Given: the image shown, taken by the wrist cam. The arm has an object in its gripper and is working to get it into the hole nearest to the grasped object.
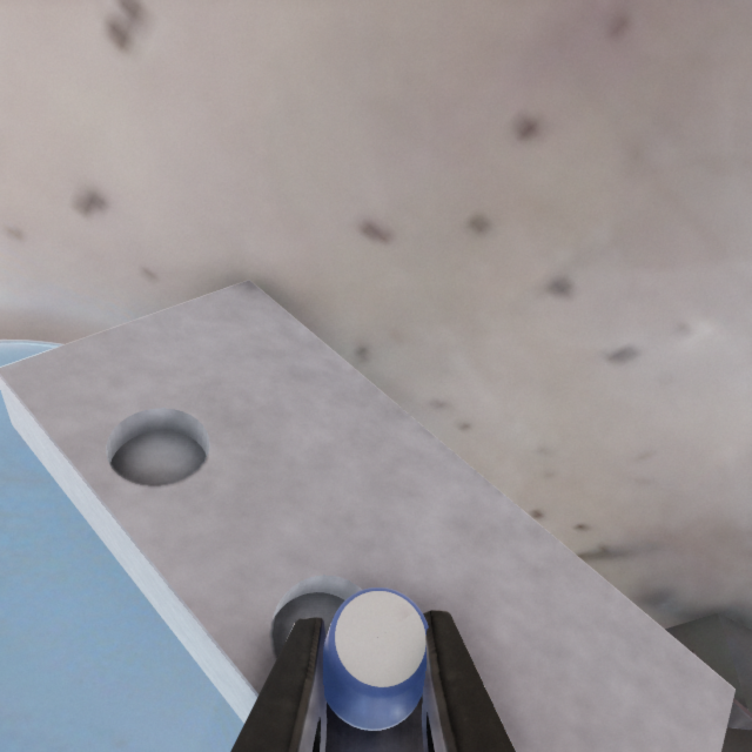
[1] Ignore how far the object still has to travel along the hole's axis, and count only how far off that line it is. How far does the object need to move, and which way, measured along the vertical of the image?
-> 9 mm toward the top

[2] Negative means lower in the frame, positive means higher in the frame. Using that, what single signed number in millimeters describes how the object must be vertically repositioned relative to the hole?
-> +9 mm

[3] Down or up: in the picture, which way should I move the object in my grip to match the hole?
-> up

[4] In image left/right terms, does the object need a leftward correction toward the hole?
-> Yes

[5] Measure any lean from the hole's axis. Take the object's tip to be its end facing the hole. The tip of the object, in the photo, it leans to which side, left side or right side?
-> right
